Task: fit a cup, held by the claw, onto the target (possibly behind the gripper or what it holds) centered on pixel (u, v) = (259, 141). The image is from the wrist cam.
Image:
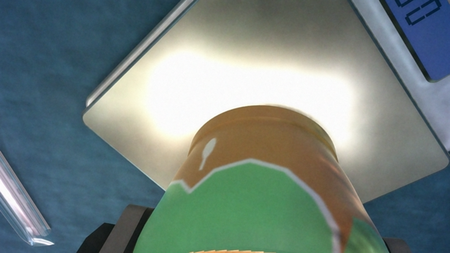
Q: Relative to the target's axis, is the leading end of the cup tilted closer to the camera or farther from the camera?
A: Closer
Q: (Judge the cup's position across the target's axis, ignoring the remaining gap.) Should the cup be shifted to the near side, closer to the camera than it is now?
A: Yes
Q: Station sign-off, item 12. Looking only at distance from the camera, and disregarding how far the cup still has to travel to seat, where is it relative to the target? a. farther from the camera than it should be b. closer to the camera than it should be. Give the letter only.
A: a
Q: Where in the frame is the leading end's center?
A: (260, 162)
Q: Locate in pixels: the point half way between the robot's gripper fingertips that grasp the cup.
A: (257, 246)
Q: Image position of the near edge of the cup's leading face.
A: (261, 103)
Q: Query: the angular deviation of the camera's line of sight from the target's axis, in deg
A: 35
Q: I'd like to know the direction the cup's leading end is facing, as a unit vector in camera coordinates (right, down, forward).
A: [0.11, -0.64, 0.76]
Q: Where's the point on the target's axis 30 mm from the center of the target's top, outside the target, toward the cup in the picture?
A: (257, 202)
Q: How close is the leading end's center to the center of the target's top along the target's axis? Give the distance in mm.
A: 10.5 mm
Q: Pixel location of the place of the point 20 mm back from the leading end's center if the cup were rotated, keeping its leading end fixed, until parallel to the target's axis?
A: (259, 207)
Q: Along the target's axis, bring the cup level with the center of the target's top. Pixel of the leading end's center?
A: (260, 144)
